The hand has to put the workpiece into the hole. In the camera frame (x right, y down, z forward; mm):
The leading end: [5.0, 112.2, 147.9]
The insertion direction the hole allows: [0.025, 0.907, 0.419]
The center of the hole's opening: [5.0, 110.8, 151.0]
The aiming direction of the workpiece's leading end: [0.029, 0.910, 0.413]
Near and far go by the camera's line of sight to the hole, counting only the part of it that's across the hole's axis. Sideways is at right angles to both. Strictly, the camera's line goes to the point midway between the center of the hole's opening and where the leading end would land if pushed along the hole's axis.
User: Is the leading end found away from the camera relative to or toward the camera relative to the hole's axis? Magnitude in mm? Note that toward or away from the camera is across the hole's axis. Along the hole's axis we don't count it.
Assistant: toward, 3 mm
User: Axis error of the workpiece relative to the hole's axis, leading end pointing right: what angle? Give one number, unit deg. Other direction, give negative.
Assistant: 0
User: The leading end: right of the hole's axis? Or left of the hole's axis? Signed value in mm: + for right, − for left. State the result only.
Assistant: 0
